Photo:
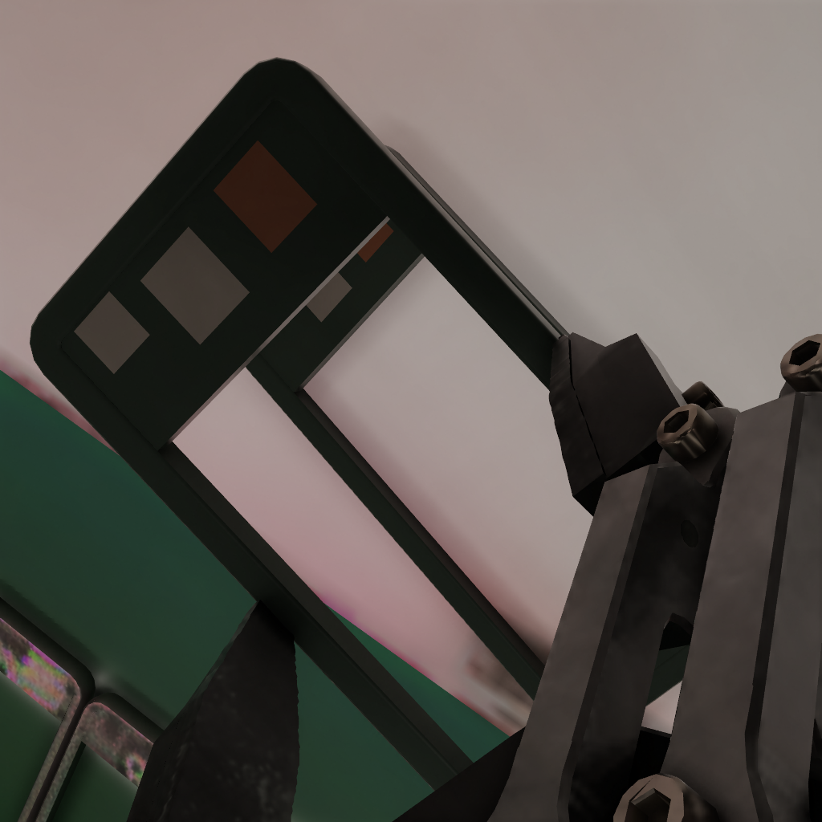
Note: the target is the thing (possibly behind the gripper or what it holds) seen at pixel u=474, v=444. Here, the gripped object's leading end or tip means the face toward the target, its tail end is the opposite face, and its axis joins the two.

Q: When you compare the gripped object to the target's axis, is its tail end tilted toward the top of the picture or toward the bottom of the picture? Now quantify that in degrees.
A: Down, 3.3 deg
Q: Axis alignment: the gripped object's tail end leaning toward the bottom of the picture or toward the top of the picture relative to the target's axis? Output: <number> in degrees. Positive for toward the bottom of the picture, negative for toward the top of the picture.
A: 3.3
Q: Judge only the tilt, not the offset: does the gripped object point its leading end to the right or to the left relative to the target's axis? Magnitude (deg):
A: Left, 9.5 deg
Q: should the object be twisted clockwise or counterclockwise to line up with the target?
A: counterclockwise
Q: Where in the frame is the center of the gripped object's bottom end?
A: (452, 522)
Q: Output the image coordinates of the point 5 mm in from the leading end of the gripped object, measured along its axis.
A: (448, 531)
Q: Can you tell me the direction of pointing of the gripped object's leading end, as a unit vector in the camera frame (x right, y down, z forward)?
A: [0.20, -0.21, 0.96]
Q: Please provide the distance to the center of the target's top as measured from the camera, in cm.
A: 24.8 cm
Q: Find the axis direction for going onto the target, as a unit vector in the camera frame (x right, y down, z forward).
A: [0.36, -0.14, 0.92]
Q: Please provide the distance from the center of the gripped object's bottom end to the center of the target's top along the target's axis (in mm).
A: 76.5 mm
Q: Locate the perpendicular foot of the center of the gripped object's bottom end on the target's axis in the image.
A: (358, 515)
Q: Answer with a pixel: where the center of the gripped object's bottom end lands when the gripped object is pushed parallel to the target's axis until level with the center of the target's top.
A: (544, 447)
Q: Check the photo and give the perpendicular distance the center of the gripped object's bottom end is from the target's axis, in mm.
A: 19.5 mm
